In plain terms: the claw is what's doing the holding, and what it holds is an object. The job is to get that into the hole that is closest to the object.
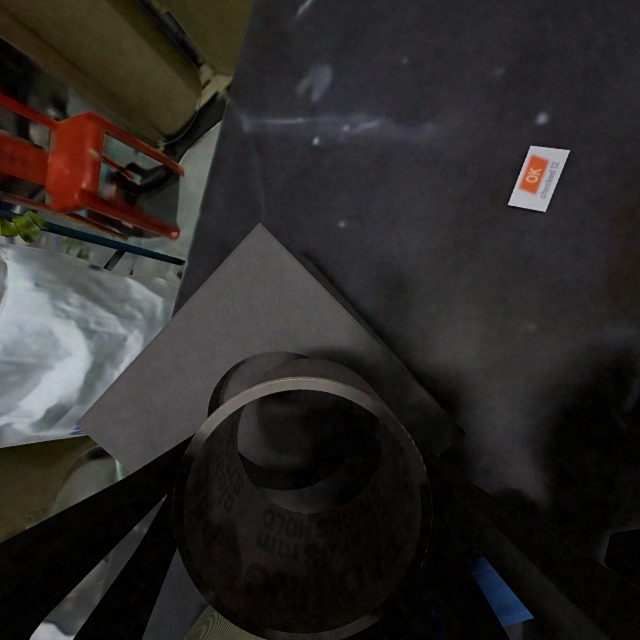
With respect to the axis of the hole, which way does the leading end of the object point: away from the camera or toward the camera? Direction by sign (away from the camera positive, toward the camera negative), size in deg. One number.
10
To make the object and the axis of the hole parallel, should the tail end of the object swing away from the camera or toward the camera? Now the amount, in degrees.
Away, 10 degrees
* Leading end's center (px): (309, 438)
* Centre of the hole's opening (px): (280, 423)
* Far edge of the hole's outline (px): (266, 488)
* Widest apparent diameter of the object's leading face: 163 px
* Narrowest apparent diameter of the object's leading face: 159 px
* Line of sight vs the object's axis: 25 degrees
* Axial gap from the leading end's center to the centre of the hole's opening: 10.1 mm
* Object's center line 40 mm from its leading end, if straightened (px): (301, 509)
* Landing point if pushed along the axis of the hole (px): (311, 427)
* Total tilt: 10 degrees
